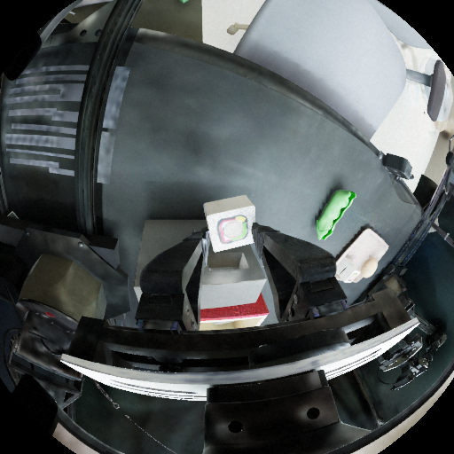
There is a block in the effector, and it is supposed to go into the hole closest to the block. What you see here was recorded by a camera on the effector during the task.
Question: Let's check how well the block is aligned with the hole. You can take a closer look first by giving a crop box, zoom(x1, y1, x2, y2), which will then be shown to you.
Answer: zoom(170, 200, 270, 300)
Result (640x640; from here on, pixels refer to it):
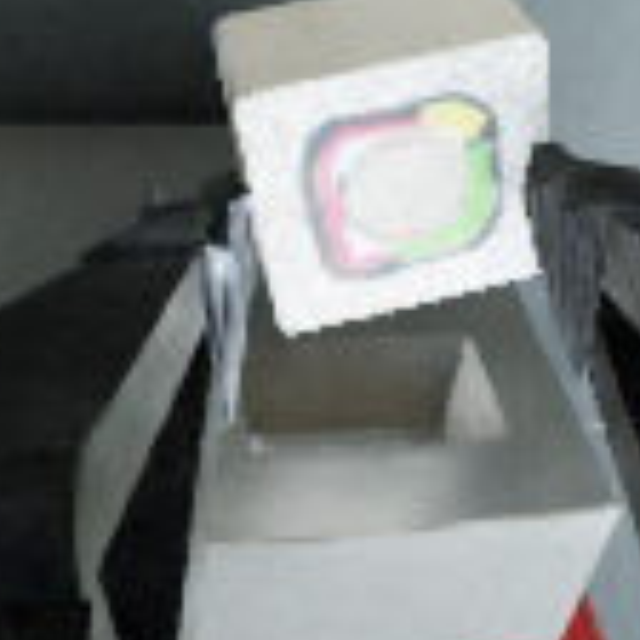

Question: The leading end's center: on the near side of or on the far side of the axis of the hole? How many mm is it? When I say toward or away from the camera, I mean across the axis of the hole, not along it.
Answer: Near side, 0.1 mm

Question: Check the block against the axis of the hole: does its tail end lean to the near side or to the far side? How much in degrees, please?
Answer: Near side, 3°

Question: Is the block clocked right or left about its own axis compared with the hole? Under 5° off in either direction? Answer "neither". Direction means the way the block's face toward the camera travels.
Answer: neither

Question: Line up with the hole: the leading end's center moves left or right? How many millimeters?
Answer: Left, 0.2 mm

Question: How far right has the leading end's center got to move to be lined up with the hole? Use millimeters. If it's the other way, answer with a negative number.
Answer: -0.2

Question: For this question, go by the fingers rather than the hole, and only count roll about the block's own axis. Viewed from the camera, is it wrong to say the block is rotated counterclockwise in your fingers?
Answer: No

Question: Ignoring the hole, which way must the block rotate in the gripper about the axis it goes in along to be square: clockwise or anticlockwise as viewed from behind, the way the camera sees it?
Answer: clockwise

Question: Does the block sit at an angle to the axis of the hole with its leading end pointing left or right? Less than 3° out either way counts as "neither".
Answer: Right

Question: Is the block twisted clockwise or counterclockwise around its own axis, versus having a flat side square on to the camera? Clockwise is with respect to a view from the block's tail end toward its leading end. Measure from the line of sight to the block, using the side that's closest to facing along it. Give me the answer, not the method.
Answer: Counterclockwise
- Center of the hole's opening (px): (368, 390)
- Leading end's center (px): (399, 257)
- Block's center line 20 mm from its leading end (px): (386, 136)
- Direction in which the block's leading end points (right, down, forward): [0.10, 0.81, 0.57]
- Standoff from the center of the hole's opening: 26.1 mm
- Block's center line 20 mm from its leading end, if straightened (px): (425, 136)
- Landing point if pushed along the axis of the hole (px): (369, 391)
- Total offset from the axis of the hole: 0.2 mm
